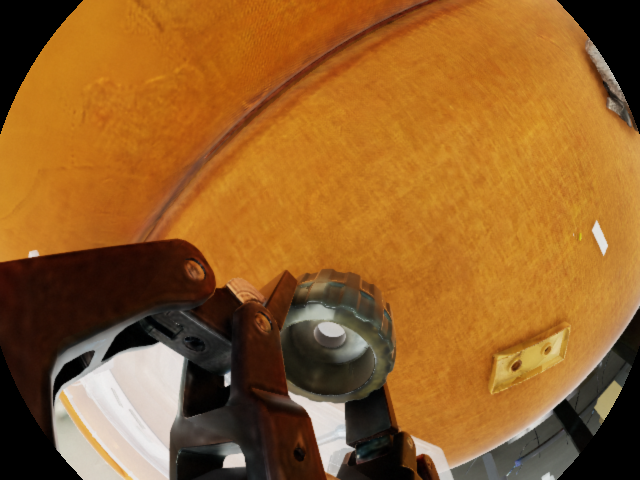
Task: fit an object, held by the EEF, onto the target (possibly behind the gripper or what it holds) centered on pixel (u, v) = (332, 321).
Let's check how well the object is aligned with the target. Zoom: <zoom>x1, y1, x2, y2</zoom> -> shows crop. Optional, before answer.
<zoom>280, 220, 440, 380</zoom>
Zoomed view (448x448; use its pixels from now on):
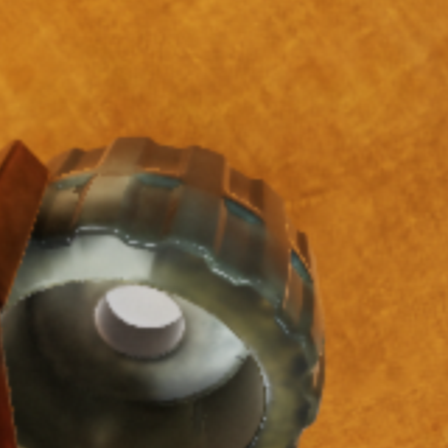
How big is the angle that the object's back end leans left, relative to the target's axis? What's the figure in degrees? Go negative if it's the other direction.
-1
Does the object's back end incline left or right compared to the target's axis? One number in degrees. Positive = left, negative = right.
-1
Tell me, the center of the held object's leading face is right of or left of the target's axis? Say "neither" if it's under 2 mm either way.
neither
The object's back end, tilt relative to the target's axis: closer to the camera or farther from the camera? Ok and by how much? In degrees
4° farther
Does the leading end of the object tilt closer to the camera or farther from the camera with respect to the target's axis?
closer
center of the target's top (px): x=147, y=283
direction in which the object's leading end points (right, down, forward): [0.19, -0.21, 0.96]
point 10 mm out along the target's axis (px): x=138, y=311
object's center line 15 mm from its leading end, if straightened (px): x=133, y=335
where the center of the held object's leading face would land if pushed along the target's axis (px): x=149, y=285
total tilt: 4°
